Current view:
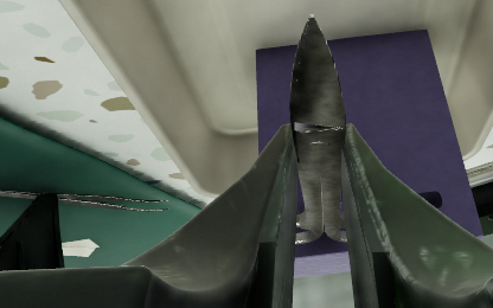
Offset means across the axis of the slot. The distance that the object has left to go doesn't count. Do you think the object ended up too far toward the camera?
Yes
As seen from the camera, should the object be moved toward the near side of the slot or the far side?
far
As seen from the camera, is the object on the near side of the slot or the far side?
near
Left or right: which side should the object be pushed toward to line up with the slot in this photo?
right
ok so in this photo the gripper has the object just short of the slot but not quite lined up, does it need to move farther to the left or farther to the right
farther to the right
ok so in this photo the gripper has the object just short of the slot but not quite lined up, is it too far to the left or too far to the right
too far to the left
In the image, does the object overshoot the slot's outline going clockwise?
Yes.
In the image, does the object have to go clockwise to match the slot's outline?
No.
